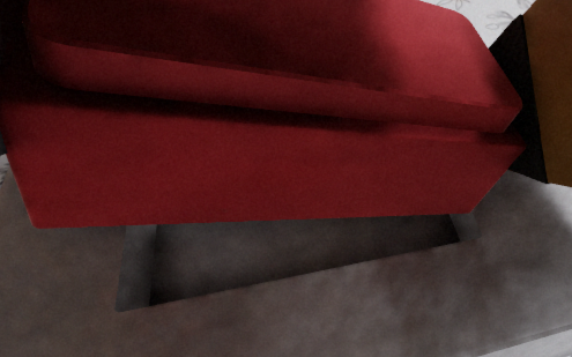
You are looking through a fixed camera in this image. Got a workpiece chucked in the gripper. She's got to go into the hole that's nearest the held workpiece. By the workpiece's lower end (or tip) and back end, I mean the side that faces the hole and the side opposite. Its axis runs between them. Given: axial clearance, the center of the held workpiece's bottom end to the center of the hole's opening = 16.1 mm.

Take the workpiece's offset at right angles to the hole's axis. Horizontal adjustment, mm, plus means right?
0.9 mm
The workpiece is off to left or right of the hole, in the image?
Left
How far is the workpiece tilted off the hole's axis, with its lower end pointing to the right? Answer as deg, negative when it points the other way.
-19
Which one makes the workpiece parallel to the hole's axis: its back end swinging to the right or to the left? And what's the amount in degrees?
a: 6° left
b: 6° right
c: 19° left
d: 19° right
c
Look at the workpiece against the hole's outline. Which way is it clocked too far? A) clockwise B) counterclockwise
B
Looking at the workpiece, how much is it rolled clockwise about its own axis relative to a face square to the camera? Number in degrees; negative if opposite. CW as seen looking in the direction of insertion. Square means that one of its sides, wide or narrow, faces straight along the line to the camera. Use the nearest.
-21
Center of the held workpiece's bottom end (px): [293, 144]
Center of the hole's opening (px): [308, 200]
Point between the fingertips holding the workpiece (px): [303, 101]
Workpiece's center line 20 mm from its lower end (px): [323, 46]
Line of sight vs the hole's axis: 39°
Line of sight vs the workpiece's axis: 46°
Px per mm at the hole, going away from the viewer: 3.8
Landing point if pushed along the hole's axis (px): [303, 201]
